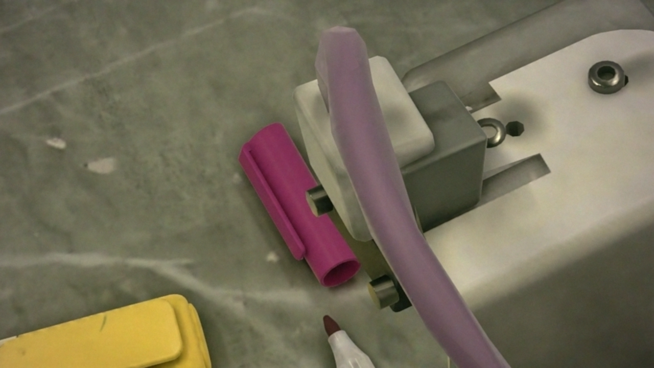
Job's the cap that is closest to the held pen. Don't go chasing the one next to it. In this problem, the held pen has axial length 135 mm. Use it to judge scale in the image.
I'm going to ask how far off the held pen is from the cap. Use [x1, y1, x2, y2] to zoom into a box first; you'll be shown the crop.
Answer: [240, 188, 420, 368]
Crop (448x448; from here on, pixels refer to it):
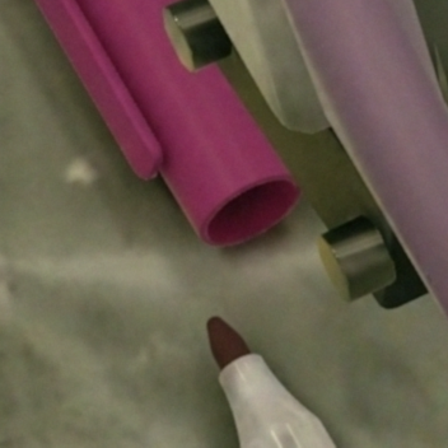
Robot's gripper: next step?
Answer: Move the held pen 8 mm right and 2 mm farther from the camera. Then slide it straight in.
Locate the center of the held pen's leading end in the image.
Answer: (211, 318)
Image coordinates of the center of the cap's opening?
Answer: (252, 211)
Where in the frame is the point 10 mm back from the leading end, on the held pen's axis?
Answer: (261, 406)
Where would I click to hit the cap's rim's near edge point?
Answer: (241, 192)
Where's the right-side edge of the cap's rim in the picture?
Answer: (295, 185)
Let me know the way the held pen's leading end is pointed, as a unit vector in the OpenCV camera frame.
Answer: [-0.46, -0.77, 0.44]
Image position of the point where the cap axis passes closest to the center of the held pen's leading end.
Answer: (292, 281)
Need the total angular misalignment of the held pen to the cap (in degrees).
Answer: 1.0°
